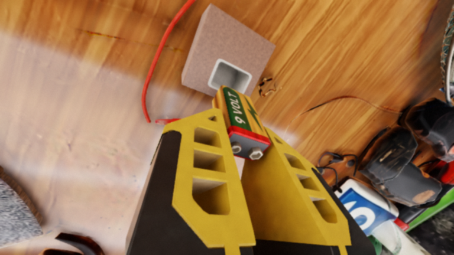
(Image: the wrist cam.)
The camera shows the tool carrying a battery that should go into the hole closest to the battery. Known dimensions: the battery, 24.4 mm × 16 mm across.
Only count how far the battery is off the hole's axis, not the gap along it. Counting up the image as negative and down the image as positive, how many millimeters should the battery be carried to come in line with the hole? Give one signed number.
-9 mm
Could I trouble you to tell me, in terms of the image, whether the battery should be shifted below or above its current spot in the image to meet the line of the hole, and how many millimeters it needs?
Above, 9 mm
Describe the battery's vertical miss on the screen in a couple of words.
Too far down
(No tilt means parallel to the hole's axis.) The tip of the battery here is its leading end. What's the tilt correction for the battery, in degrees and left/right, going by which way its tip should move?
7° left
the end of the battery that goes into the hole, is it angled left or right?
right
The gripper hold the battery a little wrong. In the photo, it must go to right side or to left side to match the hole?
Right side
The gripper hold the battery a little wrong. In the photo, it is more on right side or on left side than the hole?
Left side
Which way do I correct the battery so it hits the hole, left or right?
right
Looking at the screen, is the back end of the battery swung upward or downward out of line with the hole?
downward
